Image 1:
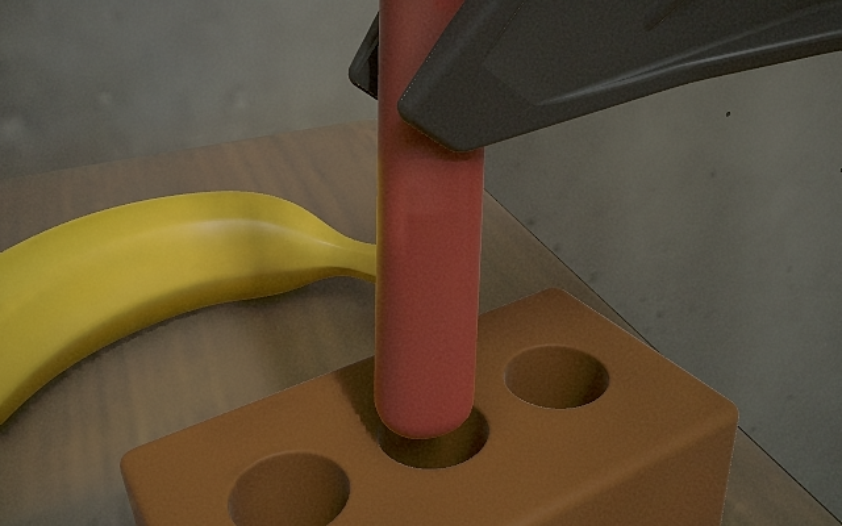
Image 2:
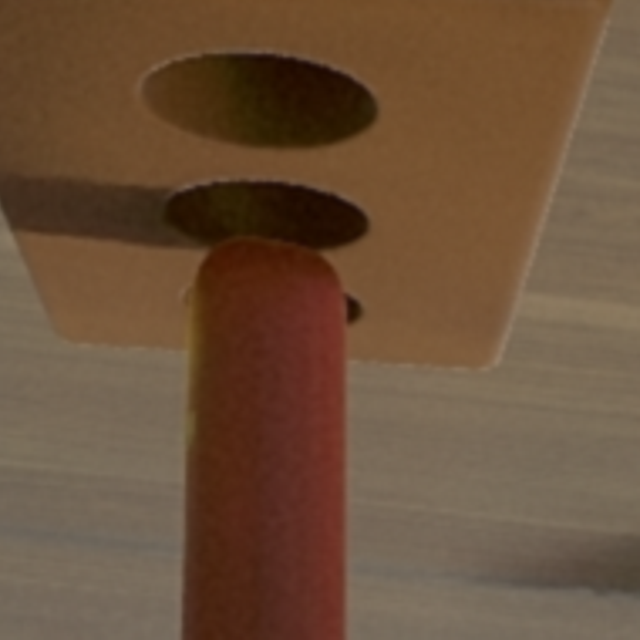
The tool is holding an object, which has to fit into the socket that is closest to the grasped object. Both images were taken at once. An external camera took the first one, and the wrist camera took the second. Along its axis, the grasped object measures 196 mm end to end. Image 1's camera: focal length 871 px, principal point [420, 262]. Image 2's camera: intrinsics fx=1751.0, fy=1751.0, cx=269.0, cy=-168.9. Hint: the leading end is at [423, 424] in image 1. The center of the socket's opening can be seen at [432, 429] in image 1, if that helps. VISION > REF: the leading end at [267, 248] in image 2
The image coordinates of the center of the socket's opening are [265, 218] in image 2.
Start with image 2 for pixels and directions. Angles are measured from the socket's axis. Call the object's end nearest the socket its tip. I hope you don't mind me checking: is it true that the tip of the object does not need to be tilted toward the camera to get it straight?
No
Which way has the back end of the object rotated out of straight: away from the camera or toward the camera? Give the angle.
Toward the camera, 3°
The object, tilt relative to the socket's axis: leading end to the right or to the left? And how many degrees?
Right, 1°
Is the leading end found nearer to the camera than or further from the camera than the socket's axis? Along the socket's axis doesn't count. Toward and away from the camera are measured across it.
Further
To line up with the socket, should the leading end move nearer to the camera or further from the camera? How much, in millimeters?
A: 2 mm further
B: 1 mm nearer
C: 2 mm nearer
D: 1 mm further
C
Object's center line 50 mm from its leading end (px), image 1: [423, 155]
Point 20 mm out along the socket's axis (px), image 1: [428, 336]
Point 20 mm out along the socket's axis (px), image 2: [250, 427]
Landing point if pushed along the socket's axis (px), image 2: [269, 226]
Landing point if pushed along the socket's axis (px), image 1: [423, 434]
